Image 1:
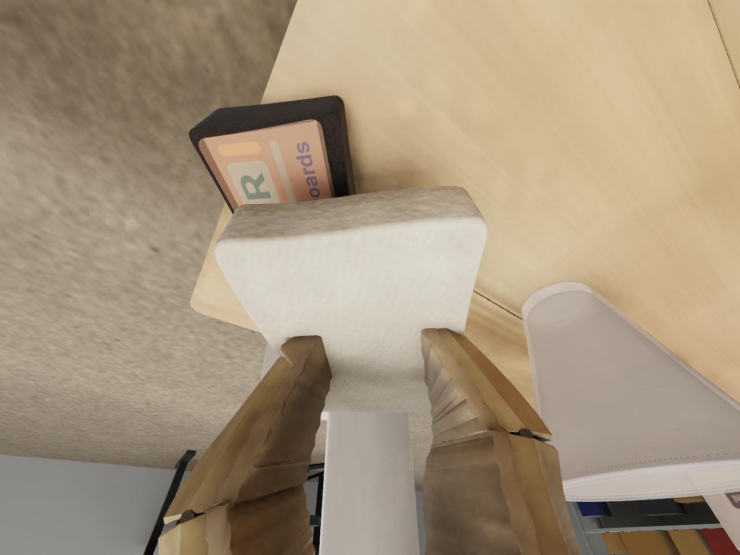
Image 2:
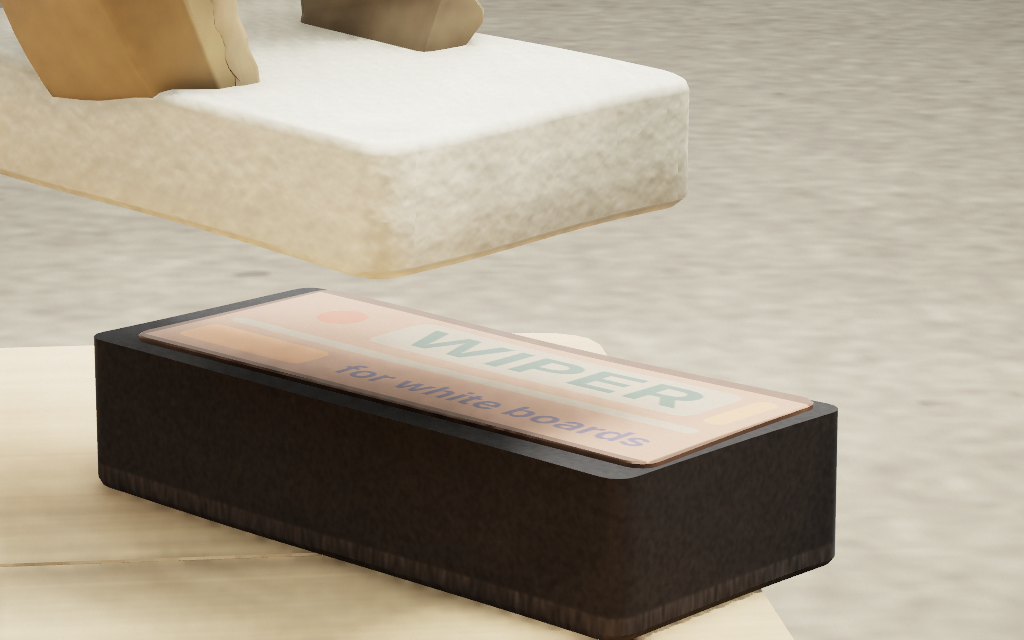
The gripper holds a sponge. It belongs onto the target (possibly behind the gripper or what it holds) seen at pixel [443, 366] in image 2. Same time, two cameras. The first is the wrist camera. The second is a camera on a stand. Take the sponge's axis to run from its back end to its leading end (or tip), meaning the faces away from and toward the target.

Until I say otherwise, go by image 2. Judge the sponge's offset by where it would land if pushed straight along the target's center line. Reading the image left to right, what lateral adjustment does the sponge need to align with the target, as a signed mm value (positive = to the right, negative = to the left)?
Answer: +26.7 mm
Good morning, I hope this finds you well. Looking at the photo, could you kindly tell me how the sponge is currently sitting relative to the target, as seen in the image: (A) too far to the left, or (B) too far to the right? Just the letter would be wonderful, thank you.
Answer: A
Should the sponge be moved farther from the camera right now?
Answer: Yes
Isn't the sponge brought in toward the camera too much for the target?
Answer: Yes
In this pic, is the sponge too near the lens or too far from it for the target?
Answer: Too near
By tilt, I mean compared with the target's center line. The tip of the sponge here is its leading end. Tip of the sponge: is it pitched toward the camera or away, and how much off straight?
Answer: Away, 2.9°
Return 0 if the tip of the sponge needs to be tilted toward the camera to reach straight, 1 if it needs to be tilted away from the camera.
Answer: 0
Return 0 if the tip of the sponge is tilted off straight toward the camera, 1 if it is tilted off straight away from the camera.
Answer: 1
